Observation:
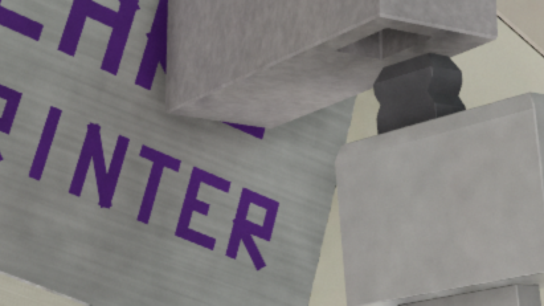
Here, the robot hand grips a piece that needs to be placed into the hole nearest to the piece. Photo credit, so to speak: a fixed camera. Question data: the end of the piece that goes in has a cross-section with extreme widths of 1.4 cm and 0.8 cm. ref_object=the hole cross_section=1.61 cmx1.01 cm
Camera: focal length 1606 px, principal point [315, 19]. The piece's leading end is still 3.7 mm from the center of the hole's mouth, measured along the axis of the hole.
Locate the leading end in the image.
[415, 61]
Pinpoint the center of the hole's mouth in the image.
[383, 44]
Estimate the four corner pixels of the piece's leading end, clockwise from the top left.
[376, 67], [429, 50], [454, 54], [401, 71]
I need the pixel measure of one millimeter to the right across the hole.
5.7
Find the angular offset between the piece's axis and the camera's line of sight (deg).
76
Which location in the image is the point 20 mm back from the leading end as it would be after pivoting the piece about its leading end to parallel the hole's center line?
[418, 174]
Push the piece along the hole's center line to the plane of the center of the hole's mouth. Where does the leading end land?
[414, 40]
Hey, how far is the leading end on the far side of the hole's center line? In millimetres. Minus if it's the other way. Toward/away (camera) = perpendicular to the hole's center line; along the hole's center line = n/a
-1.7
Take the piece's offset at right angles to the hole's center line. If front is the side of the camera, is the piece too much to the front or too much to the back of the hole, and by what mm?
Too much to the front, 1.7 mm.
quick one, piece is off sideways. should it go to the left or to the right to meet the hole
to the left
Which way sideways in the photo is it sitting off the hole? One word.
right
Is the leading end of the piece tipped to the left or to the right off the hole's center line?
Left
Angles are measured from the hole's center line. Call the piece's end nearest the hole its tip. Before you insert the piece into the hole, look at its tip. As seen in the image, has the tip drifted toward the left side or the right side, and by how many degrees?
The left side, 4 degrees
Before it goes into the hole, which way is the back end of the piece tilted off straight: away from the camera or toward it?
The back end is tilted 2° away from the camera.
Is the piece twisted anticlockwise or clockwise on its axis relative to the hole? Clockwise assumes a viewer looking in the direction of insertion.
Clockwise
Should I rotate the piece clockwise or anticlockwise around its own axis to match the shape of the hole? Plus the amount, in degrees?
11° anticlockwise
